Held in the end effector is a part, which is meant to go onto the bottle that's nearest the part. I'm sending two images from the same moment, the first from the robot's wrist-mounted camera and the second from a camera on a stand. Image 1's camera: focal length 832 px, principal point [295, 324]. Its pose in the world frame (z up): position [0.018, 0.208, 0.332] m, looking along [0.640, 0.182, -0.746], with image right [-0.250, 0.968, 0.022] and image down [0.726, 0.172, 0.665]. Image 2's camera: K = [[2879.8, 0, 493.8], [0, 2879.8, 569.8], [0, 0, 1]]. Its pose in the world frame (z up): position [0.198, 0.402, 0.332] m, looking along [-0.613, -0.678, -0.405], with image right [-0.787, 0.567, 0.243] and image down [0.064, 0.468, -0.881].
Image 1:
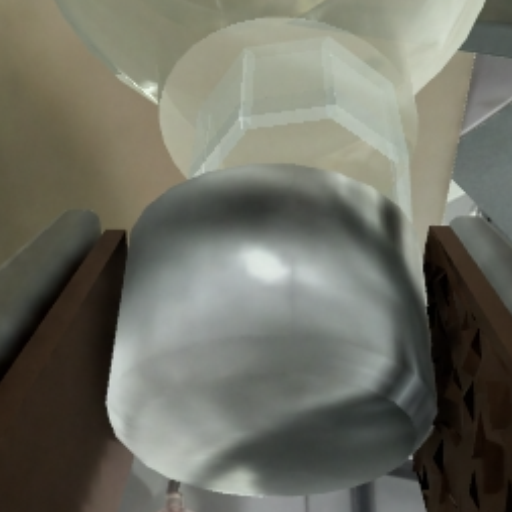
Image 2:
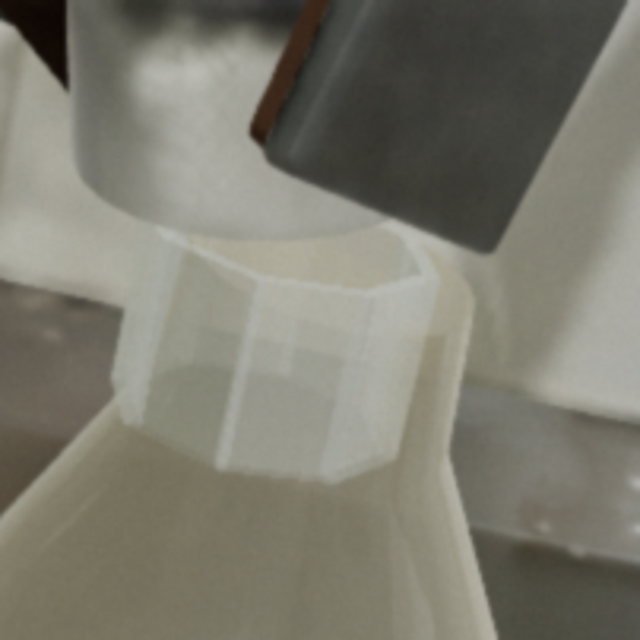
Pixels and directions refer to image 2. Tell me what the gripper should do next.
Tilt the part's tail end 11° right and 11° to the far side, pivoting on its leading end. Move the part 4.1 mm right. Then push it straight on.
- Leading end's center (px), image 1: [275, 265]
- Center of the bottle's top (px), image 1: [303, 209]
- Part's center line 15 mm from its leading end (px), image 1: [272, 394]
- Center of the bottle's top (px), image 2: [294, 236]
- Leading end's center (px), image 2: [260, 150]
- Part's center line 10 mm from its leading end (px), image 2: [261, 34]
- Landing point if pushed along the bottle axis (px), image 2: [244, 224]
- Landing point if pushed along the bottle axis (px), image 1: [274, 230]
